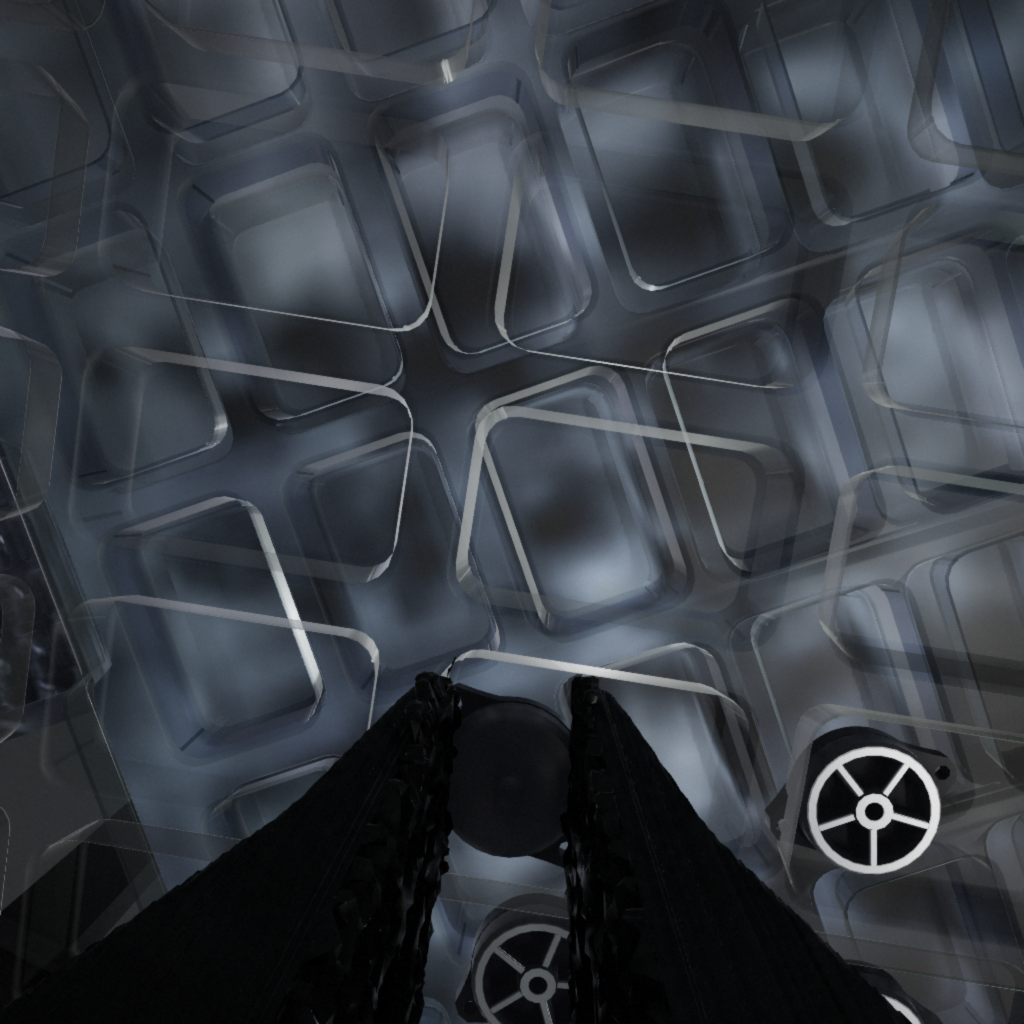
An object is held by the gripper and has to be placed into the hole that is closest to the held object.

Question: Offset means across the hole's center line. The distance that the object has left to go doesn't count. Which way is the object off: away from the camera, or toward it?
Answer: toward

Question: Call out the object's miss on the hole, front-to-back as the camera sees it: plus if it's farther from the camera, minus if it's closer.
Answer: -2 mm

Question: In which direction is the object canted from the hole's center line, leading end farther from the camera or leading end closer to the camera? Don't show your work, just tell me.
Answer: Farther
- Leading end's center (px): [510, 770]
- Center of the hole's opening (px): [583, 774]
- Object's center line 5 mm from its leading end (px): [509, 782]
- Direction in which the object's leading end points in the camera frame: [0.02, 0.03, 1.00]
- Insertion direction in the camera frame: [0.02, -0.07, 1.00]
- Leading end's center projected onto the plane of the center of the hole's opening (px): [510, 766]
